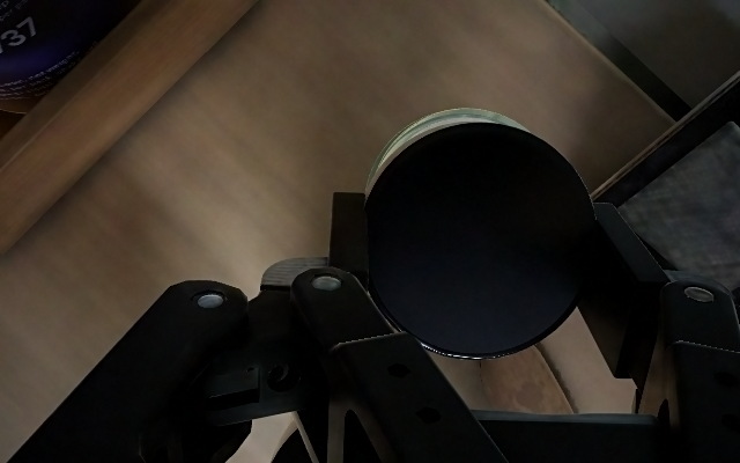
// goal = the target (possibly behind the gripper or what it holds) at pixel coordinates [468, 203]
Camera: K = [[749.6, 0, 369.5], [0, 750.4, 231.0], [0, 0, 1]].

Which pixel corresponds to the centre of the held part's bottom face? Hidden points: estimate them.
[469, 235]
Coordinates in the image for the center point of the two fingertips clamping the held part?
[466, 231]
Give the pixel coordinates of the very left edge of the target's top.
[369, 203]
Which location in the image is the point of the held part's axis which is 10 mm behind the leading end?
[477, 242]
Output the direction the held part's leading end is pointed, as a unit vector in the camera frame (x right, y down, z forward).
[-0.03, -0.14, 0.99]
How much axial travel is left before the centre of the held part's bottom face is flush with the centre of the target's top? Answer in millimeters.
Hard to tell from nearly end-on: probably 0 to 10 mm. A side view would settle it.
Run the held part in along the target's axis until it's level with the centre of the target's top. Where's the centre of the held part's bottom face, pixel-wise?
[465, 237]
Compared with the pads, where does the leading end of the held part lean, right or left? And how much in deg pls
1.0 degrees right
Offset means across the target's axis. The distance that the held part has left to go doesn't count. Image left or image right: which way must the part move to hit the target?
Image right
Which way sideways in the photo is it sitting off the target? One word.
left
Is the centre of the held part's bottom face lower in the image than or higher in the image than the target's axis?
lower
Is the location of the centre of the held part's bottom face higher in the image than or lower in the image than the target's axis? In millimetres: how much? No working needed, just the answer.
7.9 mm lower
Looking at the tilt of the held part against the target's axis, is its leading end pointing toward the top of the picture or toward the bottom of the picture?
up
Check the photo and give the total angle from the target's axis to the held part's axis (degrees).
11.6
